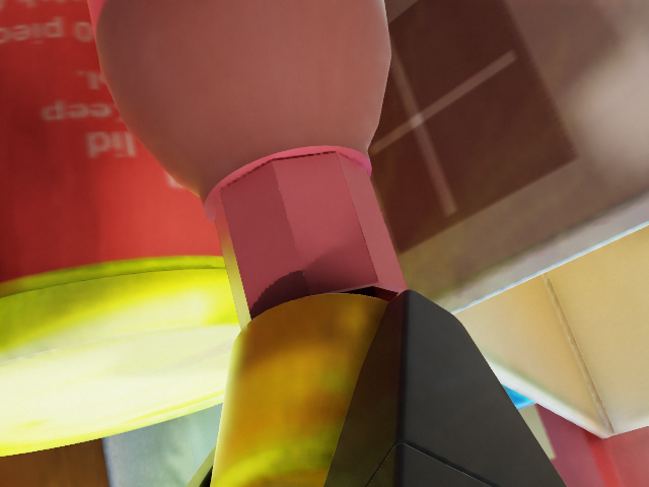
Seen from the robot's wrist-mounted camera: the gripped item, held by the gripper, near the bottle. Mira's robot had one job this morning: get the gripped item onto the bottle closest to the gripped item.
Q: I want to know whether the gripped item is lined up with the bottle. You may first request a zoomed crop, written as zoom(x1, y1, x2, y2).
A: zoom(160, 187, 460, 487)
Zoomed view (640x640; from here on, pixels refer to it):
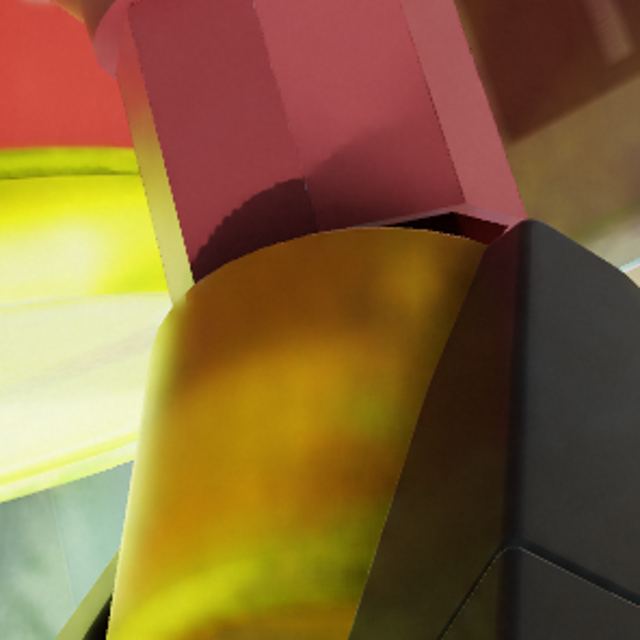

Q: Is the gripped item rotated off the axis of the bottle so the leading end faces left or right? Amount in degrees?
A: 14 deg right

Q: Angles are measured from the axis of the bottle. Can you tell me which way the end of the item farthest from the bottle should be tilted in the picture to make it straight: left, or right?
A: Right

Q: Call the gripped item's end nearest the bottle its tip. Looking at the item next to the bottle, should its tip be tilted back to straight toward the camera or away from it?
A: Its tip should be tilted back toward the camera.

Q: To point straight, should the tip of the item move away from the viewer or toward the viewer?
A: toward

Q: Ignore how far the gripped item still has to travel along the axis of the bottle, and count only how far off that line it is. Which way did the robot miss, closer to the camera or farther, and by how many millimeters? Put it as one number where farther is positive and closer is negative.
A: -3.6 mm

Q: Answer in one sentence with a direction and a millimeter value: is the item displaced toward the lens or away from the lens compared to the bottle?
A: It is displaced 3.6 mm toward the lens.

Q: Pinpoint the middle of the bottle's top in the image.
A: (352, 276)

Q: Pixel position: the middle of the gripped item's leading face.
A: (383, 360)

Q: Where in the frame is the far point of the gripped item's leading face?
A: (393, 479)

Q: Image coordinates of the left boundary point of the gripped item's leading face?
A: (169, 380)

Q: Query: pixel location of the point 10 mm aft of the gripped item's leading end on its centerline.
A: (382, 478)

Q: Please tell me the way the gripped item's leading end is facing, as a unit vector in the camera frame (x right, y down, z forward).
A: [0.03, -0.70, 0.71]

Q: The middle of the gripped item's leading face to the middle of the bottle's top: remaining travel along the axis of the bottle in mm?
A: 7.7 mm

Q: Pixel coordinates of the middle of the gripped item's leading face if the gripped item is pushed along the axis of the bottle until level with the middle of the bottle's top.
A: (355, 263)

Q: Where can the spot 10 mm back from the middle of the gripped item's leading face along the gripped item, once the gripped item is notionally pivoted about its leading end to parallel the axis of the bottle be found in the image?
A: (422, 493)
